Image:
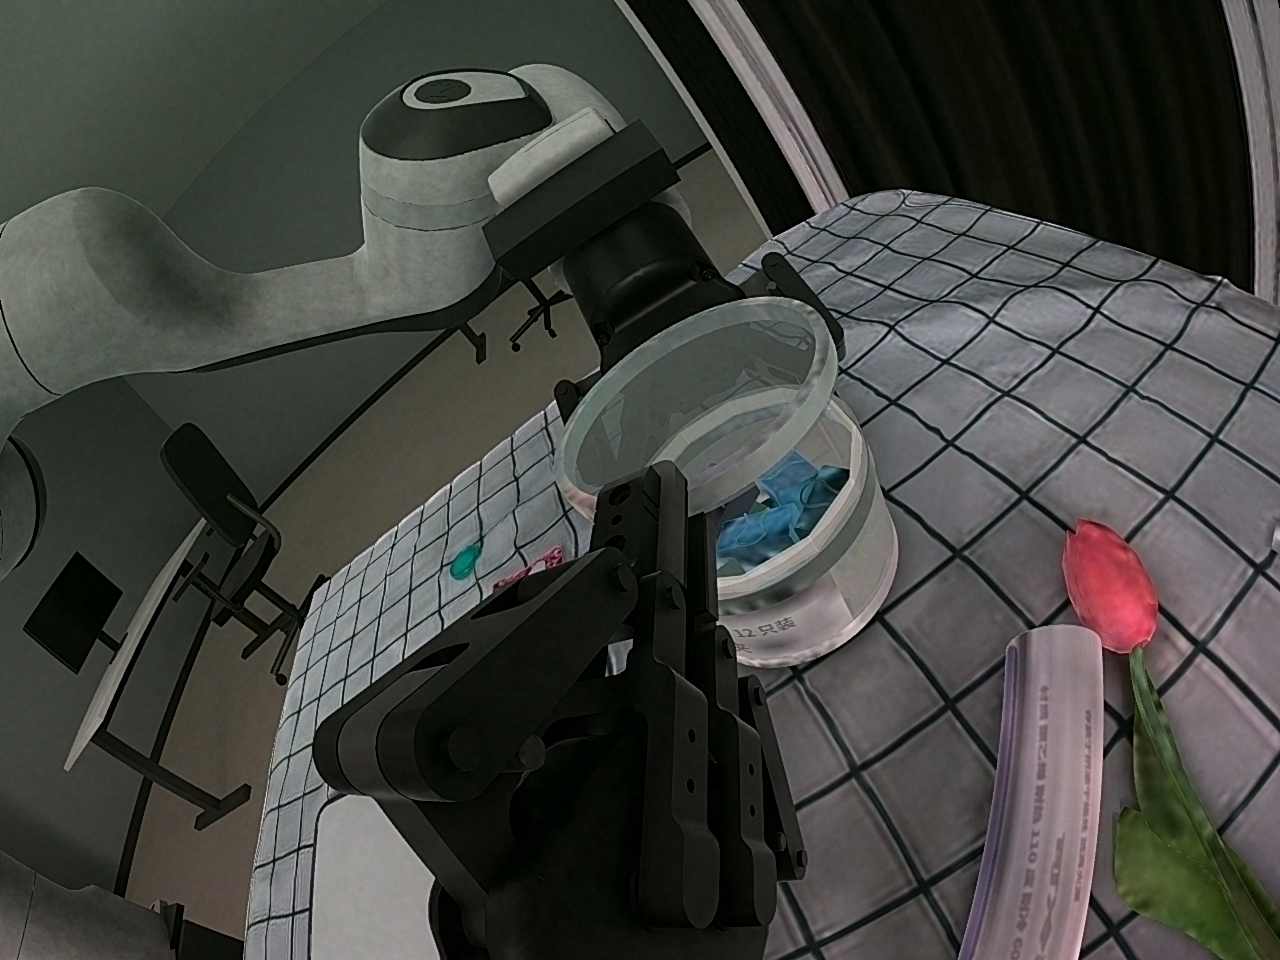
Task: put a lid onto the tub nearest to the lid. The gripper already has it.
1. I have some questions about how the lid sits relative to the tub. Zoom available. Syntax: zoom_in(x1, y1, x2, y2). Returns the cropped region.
zoom_in(610, 270, 1070, 730)
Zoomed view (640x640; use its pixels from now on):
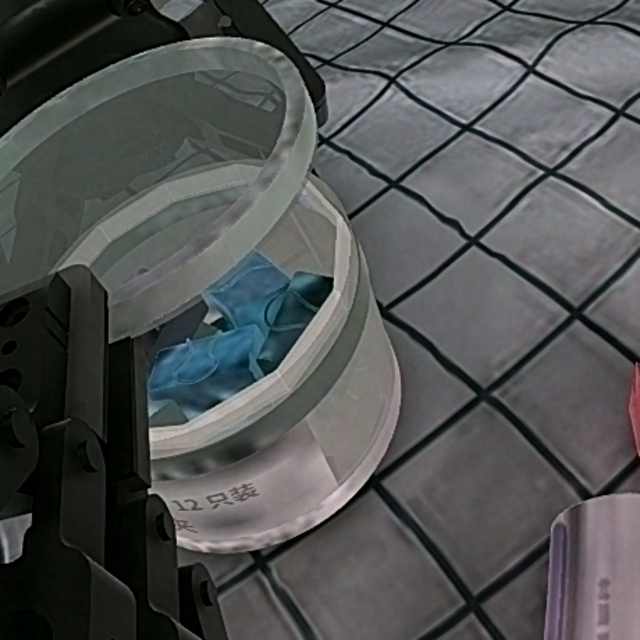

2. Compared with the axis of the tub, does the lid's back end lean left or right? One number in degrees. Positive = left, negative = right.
-1
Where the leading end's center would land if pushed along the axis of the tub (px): (178, 286)

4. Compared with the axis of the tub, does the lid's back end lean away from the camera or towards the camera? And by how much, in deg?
0°

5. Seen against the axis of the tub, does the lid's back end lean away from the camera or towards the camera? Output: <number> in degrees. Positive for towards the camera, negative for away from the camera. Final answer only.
0
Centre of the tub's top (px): (176, 284)

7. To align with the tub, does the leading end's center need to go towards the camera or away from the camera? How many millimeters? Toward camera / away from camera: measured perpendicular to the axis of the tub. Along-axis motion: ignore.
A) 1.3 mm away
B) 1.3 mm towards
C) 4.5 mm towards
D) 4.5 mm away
A

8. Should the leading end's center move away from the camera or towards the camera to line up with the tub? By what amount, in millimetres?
Away, 1.3 mm
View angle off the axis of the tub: 52°
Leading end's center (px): (116, 193)
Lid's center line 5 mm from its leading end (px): (106, 178)
